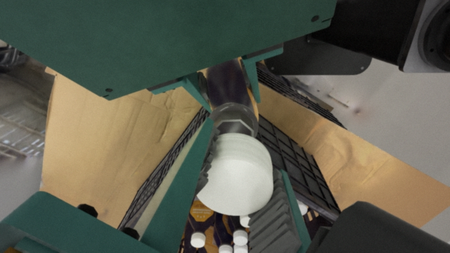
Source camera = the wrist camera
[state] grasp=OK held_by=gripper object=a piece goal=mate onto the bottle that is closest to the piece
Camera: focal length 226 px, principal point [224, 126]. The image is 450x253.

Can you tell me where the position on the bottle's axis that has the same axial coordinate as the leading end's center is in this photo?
[231, 173]

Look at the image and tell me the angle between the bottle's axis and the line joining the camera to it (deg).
30

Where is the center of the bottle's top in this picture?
[232, 139]

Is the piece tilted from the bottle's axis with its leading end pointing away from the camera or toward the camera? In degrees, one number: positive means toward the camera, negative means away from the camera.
3

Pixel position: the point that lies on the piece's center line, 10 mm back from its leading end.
[233, 175]

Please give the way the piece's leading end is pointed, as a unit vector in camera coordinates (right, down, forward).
[0.11, -0.49, 0.87]

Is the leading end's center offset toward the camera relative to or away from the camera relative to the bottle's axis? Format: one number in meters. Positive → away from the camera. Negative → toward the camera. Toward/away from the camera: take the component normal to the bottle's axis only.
-0.0072

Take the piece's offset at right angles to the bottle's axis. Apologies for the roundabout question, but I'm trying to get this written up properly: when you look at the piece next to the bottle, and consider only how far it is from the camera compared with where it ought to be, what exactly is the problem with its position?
It's too close to the camera

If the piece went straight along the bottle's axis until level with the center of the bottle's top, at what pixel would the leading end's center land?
[235, 130]

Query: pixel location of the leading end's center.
[235, 162]

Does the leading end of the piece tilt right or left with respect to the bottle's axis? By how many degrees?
4° right

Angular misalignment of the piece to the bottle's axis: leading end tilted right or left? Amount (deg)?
4° right

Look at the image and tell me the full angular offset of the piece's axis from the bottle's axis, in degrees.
5
